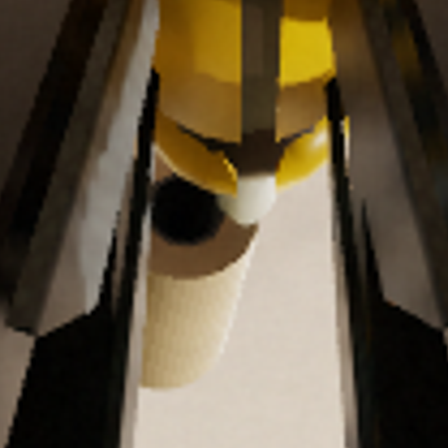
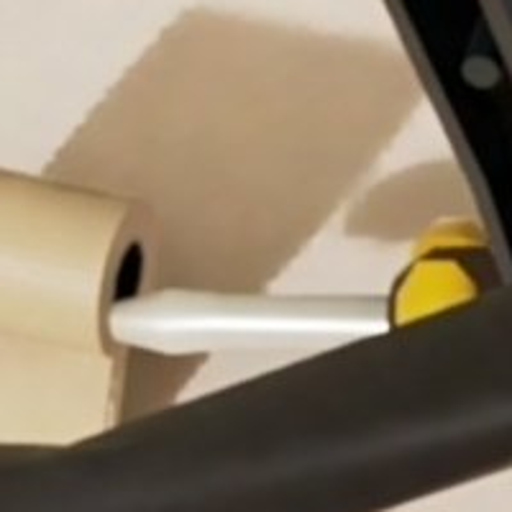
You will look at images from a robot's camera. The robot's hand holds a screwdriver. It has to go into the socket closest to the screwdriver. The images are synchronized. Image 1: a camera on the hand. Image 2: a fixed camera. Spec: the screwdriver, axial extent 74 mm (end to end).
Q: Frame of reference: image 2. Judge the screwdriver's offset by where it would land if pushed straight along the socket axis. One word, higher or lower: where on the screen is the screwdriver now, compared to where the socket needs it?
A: lower

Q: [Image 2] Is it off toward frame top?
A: No

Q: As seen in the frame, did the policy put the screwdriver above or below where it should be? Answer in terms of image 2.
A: Below

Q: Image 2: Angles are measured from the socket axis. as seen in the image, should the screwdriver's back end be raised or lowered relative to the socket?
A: it should be lowered.

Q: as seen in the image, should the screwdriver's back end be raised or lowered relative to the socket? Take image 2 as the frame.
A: it should be lowered.

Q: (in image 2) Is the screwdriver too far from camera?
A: No
